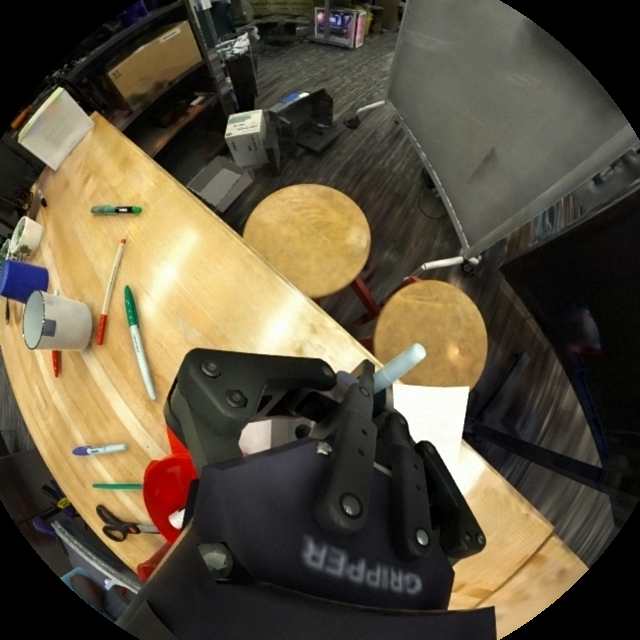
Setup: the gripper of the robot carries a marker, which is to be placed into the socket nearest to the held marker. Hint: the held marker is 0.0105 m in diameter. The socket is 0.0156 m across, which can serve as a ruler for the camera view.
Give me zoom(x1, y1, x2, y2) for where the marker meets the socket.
zoom(230, 380, 330, 480)
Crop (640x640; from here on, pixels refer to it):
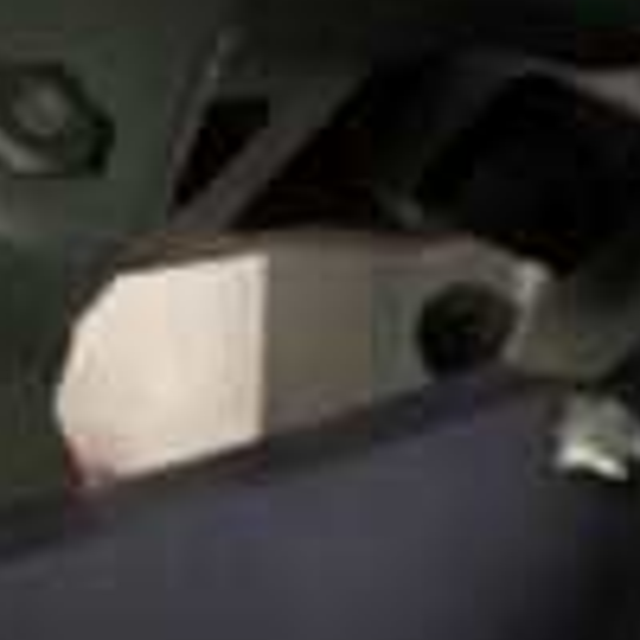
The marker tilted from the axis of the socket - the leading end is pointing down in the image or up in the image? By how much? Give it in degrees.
Hard to tell from this view: somewhere between 22 deg up and 15 deg down. A closer look or another angle would help.
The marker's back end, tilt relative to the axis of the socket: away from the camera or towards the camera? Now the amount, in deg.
Hard to tell from this view: probably between 13 deg towards and 24 deg away. A closer look or another angle would help.
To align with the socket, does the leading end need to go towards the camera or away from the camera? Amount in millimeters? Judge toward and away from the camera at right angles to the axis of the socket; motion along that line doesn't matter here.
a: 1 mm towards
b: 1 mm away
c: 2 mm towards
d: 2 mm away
d
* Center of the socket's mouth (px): (473, 340)
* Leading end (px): (523, 299)
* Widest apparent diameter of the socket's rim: 123 px
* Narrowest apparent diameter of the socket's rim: 107 px
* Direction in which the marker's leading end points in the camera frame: [-0.48, 0.61, 0.63]
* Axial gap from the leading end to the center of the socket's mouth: 19 mm
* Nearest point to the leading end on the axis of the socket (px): (544, 304)
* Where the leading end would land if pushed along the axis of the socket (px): (453, 336)
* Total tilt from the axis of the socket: 2 deg
